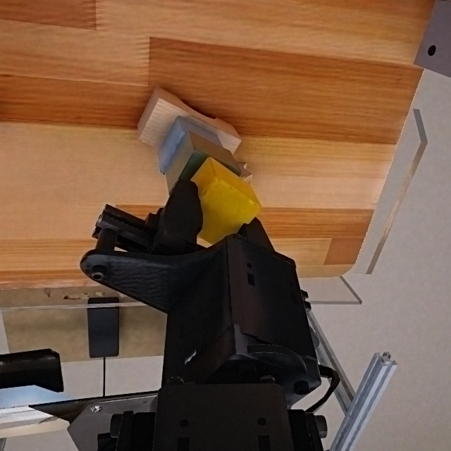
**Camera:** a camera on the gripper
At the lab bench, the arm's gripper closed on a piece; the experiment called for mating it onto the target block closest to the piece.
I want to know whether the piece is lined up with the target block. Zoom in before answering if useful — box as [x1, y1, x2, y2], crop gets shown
[140, 100, 280, 240]
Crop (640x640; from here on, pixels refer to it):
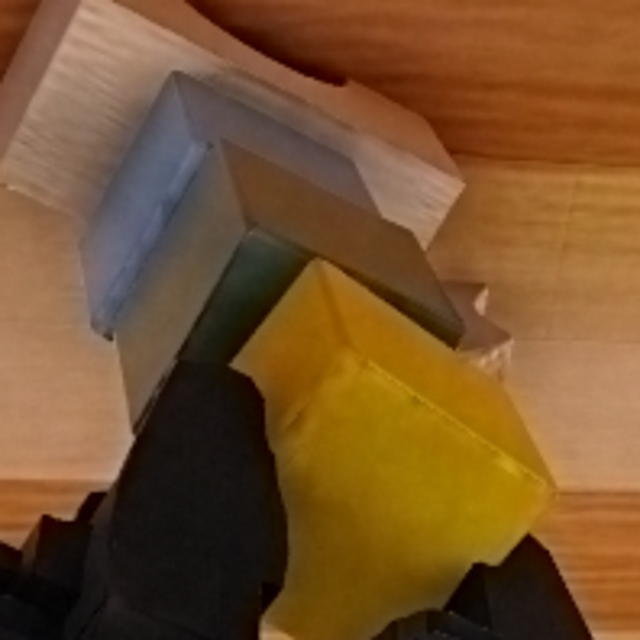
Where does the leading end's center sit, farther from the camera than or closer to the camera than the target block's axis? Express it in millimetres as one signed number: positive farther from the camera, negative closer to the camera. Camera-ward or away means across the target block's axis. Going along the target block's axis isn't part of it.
3.2
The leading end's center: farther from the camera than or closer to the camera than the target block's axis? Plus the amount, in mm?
farther, 3.2 mm
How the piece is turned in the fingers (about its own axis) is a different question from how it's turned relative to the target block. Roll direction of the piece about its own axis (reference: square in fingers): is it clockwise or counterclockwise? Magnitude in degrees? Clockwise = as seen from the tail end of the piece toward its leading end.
clockwise, 7°
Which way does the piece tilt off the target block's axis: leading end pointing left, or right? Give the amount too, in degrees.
right, 2°
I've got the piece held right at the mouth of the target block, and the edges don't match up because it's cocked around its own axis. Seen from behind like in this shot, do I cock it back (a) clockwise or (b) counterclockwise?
b
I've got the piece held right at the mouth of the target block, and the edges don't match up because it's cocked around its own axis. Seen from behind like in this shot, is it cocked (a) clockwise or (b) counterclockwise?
a
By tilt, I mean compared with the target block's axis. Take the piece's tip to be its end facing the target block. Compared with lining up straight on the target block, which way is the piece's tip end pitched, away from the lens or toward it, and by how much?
Away from the lens, 5°
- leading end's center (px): (333, 416)
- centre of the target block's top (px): (301, 383)
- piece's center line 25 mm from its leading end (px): (364, 514)
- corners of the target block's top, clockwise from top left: (249, 221), (474, 329), (347, 527), (126, 437)
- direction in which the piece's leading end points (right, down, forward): [-0.15, -0.48, 0.86]
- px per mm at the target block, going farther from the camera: 7.6
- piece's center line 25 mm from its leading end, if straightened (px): (376, 528)
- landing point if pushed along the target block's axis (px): (327, 398)
